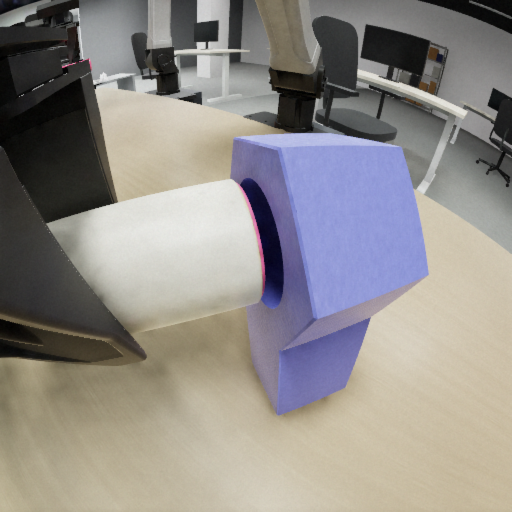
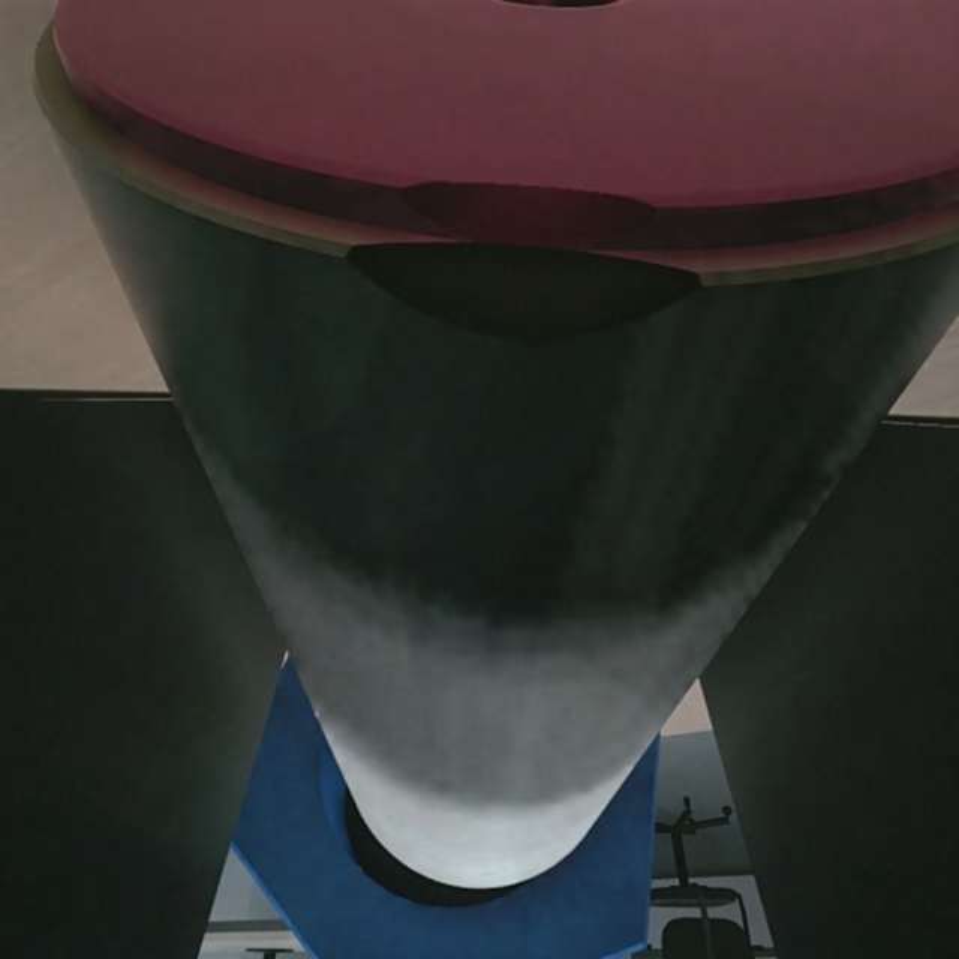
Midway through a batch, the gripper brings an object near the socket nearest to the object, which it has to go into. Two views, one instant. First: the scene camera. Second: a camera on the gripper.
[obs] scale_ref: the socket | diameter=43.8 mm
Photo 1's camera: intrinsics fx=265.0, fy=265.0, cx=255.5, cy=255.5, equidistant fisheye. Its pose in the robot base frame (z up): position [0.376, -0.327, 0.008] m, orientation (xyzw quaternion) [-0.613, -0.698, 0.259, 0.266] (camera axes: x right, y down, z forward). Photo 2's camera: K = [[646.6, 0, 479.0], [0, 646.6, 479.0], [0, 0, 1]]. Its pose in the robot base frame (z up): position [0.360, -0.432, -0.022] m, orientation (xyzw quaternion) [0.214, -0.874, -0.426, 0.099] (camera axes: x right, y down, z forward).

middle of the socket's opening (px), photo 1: [255, 244]
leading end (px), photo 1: [244, 240]
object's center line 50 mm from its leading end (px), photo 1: [102, 273]
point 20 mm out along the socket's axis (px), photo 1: [196, 256]
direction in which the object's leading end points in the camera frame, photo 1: [0.94, -0.22, 0.25]
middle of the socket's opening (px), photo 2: [454, 749]
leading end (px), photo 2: [479, 735]
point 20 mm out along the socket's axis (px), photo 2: [453, 708]
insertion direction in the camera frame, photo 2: [-0.03, 0.62, 0.79]
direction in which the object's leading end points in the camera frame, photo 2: [-0.03, 0.64, 0.77]
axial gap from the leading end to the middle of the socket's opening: 2.6 mm
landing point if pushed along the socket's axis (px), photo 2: [478, 740]
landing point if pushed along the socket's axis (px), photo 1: [251, 239]
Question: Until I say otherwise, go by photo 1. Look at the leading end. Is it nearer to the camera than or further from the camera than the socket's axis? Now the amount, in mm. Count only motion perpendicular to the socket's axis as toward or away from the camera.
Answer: further, 3.9 mm
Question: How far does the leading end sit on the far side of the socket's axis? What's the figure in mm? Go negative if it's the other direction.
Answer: 3.9
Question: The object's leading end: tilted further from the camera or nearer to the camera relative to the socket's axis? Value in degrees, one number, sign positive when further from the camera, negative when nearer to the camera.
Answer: -1
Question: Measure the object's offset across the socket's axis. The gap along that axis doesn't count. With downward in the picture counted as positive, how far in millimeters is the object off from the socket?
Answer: -1.9 mm
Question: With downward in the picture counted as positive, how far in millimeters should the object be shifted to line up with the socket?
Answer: +1.9 mm
